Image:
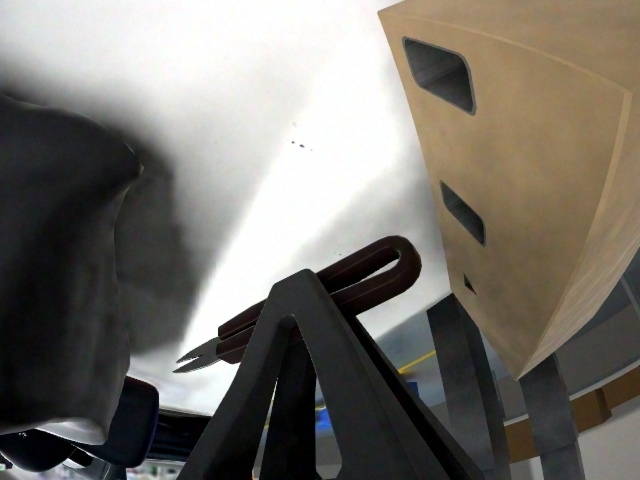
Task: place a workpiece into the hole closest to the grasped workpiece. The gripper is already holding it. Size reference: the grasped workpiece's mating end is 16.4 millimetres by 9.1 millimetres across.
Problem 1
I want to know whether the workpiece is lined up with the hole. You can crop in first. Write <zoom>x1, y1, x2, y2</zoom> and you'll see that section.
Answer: <zoom>310, 90, 550, 330</zoom>
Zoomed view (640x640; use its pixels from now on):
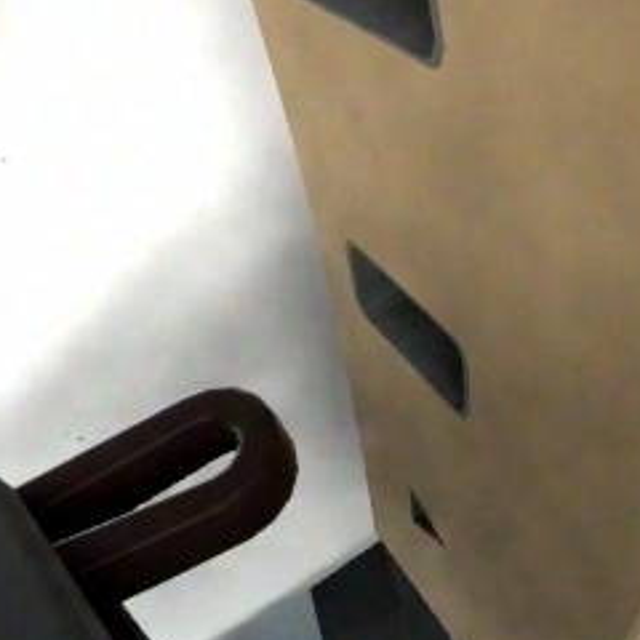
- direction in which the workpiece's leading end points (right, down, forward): [0.82, -0.47, -0.32]
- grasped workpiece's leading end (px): [285, 429]

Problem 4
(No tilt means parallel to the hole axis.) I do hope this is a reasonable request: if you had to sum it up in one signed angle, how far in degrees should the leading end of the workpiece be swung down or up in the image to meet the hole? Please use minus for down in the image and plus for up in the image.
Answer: +3.5°

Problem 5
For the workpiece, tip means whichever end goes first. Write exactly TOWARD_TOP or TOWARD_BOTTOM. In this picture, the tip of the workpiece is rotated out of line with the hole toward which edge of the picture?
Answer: TOWARD_BOTTOM

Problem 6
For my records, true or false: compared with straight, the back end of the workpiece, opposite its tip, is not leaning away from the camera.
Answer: False
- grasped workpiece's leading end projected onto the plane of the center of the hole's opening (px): [406, 352]

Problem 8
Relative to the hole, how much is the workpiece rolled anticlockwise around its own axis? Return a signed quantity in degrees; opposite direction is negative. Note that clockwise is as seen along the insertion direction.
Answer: +7.3

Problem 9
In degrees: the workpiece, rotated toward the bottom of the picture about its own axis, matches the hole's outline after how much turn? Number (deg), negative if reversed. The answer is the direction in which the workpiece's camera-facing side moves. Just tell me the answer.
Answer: +7.3
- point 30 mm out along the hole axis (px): [155, 484]
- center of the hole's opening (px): [406, 328]
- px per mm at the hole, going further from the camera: 3.3
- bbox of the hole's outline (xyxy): [347, 239, 464, 419]

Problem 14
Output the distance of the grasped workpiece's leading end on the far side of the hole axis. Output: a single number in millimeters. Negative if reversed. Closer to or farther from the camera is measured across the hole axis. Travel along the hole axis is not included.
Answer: +4

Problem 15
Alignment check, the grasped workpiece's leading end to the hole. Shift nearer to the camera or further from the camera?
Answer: nearer
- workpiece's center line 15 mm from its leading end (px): [160, 495]
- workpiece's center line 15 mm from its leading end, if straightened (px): [161, 505]
